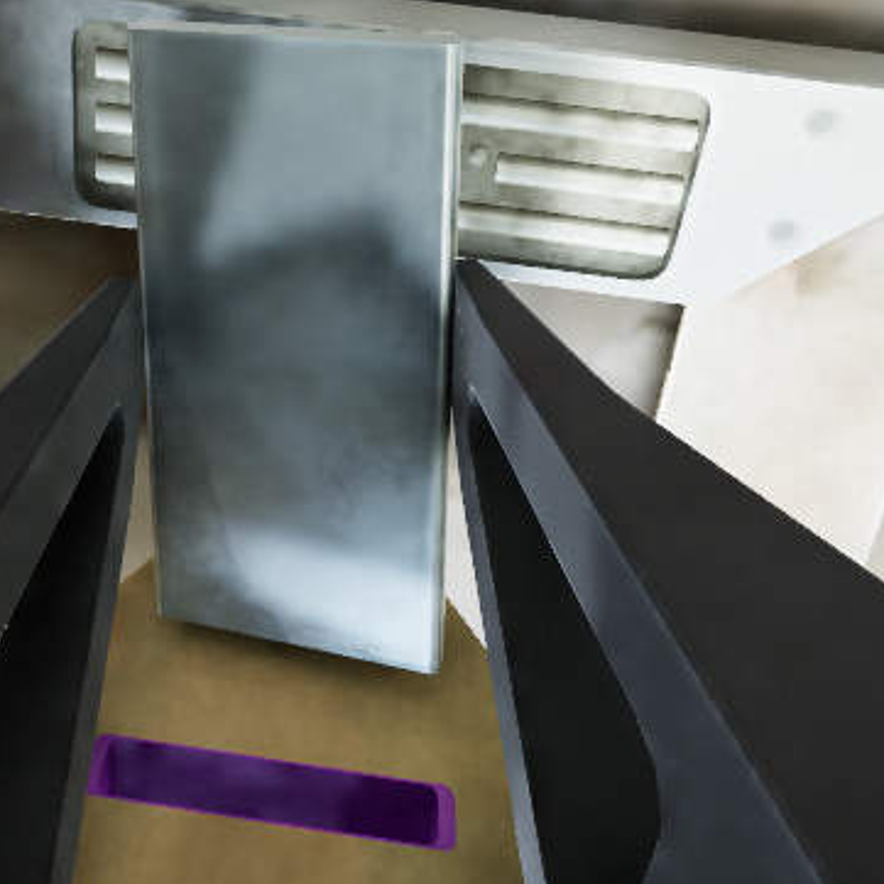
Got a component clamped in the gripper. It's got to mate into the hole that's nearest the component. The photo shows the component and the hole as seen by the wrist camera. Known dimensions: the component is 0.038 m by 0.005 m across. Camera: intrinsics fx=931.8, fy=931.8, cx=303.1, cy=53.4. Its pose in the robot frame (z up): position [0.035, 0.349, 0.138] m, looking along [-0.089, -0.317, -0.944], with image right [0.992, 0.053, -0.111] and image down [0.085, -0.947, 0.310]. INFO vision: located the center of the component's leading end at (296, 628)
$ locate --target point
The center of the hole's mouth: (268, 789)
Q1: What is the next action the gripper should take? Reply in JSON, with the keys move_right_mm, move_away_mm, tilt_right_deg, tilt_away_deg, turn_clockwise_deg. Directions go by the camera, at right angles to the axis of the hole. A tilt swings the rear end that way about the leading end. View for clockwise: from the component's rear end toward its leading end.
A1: {"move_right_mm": -2.2, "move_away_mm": -16.8, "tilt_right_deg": 4, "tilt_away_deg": -5, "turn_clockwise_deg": -8}
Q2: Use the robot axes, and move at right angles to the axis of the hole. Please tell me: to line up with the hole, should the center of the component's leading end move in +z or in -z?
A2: +z
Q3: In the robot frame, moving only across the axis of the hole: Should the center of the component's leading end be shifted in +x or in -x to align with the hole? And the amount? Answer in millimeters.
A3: 1.0 mm -x
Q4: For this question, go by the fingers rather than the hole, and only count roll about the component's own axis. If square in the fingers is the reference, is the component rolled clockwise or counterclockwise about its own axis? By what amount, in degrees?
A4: 15° clockwise
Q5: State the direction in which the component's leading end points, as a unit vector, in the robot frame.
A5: [0.07, -0.99, 0.08]
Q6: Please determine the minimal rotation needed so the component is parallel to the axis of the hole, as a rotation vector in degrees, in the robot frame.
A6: [5, 0, -4]
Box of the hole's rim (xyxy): [93, 736, 439, 847]
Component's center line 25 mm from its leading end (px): (294, 462)
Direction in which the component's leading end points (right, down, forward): [0.01, 0.97, 0.23]
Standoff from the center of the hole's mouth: 5.0 mm
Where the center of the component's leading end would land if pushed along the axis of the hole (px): (294, 656)
